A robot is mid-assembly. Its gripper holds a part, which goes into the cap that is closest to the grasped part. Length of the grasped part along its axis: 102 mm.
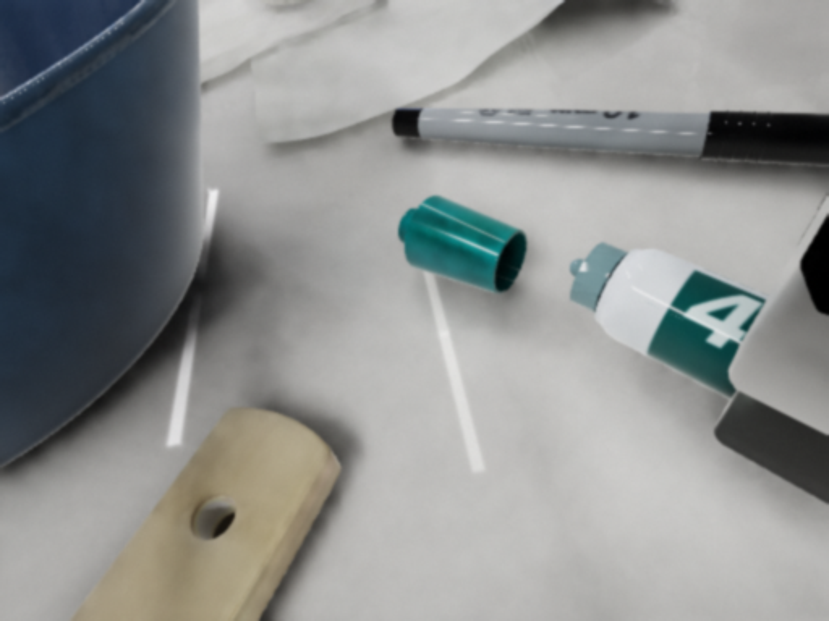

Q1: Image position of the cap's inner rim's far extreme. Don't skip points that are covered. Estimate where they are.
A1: (521, 265)

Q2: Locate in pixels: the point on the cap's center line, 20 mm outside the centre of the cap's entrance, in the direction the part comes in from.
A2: (600, 295)

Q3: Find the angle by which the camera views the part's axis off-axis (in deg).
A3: 73°

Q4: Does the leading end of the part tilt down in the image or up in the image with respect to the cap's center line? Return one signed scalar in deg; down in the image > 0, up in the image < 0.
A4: -6

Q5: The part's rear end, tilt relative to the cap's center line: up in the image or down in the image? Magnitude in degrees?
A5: Down, 6°

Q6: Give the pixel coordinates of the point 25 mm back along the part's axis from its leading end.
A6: (702, 326)

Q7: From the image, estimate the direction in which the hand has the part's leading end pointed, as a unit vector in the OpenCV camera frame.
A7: [-0.74, -0.46, 0.50]

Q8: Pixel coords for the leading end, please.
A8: (570, 264)

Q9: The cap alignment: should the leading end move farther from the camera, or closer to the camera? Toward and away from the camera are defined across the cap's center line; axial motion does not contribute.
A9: Farther

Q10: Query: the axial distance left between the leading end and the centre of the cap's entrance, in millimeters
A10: 14.0 mm

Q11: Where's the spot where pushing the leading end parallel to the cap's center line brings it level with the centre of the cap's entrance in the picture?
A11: (506, 242)

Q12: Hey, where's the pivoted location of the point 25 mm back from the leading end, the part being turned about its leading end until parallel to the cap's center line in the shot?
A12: (710, 312)

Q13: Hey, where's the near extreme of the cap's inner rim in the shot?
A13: (498, 258)

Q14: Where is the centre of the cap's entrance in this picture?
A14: (510, 262)
